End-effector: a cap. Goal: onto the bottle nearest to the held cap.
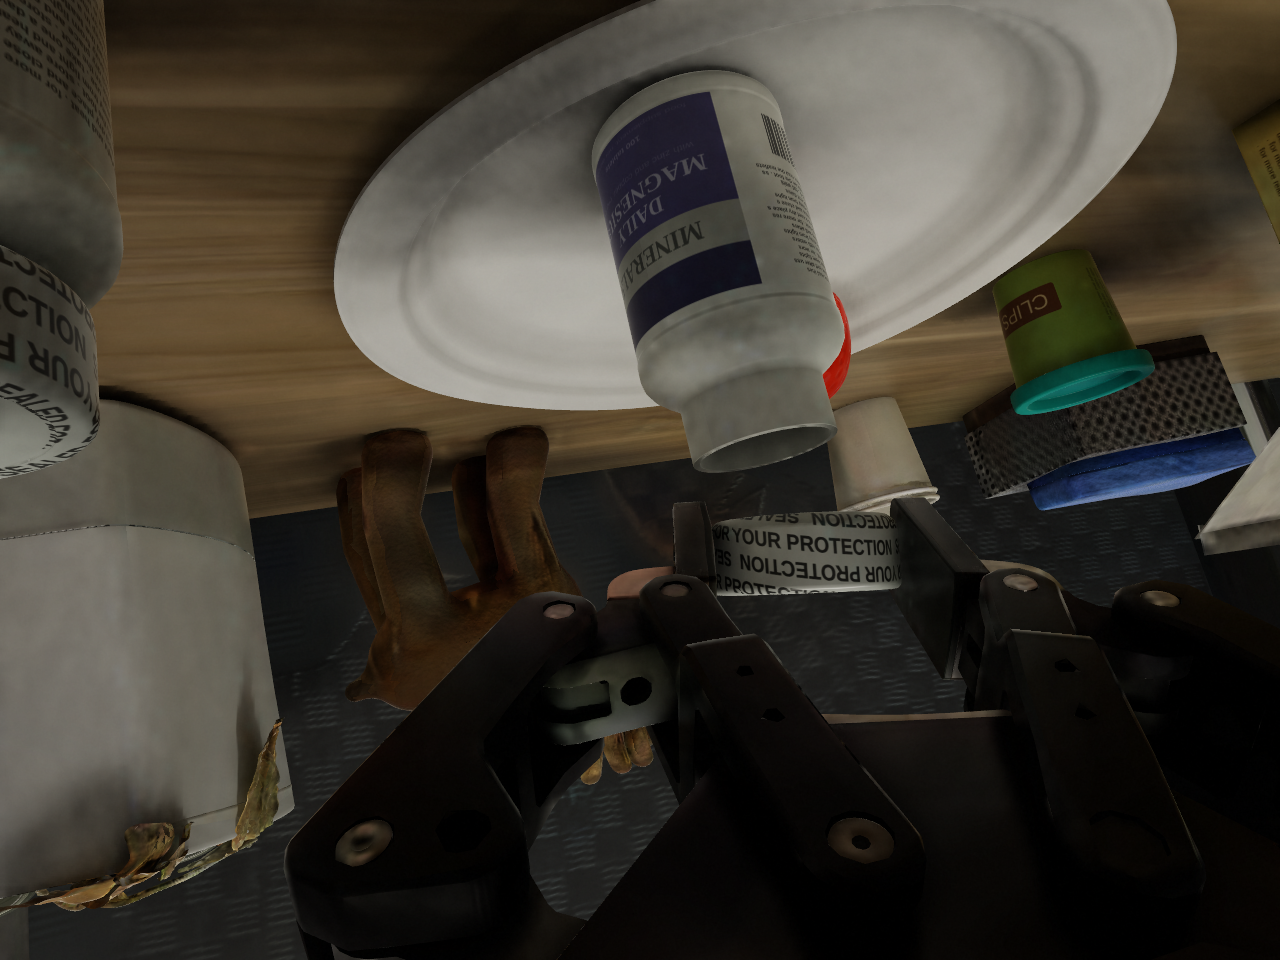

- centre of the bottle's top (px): (765, 450)
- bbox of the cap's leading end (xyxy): [707, 510, 893, 528]
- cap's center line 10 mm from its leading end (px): (802, 567)
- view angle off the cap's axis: 86 degrees
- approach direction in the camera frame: [-0.21, -0.95, 0.22]
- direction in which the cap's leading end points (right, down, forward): [-0.04, -0.99, 0.14]
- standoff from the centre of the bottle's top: 16.5 mm
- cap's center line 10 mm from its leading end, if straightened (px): (810, 565)
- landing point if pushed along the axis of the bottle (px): (779, 447)
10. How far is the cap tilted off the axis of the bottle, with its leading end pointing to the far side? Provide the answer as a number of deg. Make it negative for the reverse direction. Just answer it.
-3
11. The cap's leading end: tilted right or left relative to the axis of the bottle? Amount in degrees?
11 degrees right
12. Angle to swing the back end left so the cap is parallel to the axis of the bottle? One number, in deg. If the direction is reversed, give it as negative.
-11
